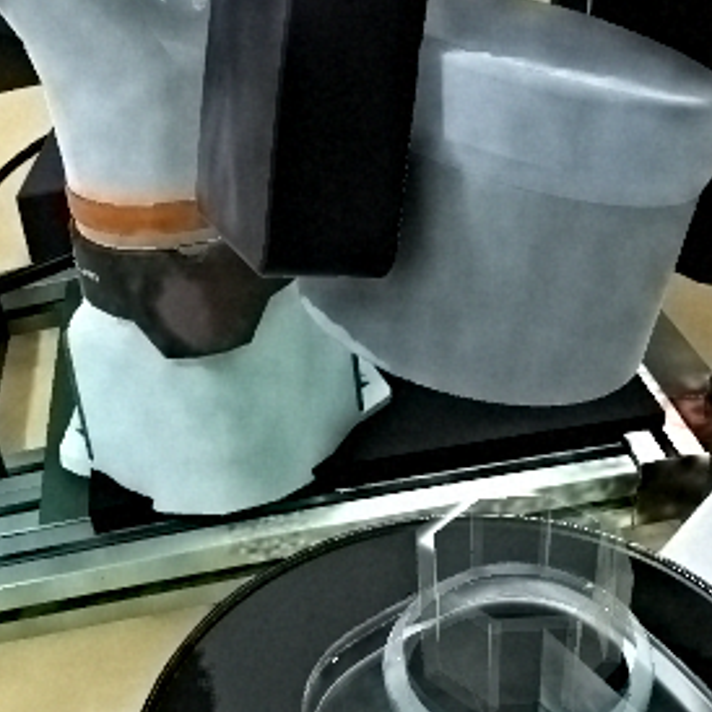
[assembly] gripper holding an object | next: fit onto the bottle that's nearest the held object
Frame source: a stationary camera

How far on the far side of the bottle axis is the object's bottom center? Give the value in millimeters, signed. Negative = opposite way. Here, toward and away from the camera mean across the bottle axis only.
-2
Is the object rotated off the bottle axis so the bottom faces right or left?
Left
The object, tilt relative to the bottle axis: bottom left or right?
Left
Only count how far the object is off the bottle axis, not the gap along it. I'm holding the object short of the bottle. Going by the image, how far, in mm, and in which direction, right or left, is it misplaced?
4 mm, left
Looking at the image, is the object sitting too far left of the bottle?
Yes
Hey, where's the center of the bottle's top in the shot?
[522, 552]
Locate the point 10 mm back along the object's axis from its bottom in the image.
[511, 168]
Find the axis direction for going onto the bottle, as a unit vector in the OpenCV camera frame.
[-0.02, 0.73, 0.69]
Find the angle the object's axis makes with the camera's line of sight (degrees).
64
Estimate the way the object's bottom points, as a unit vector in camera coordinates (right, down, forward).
[-0.26, 0.73, 0.64]
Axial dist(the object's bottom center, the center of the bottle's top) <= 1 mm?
No
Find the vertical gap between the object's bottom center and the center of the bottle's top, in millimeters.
23
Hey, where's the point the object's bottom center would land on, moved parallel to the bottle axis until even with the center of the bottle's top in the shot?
[473, 565]
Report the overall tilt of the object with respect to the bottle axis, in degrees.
14
